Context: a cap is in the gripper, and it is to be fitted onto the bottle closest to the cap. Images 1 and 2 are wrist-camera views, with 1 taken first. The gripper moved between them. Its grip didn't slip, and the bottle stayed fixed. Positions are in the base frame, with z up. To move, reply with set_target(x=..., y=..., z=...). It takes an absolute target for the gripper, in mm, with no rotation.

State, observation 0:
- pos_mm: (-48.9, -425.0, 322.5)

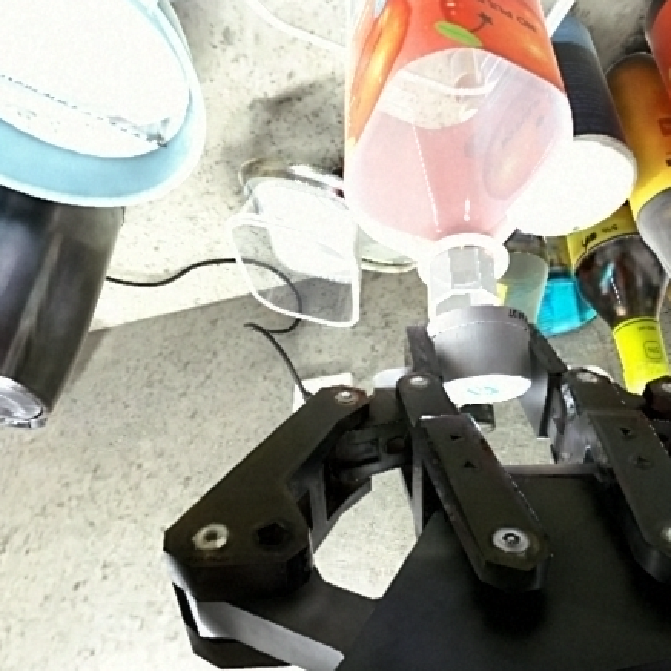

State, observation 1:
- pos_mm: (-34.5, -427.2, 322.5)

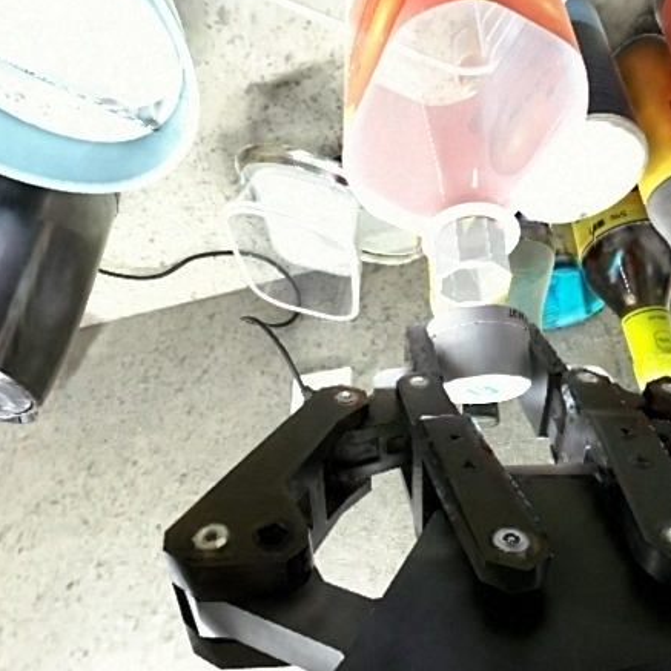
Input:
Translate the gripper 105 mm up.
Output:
set_target(x=-34.5, y=-427.2, z=427.5)
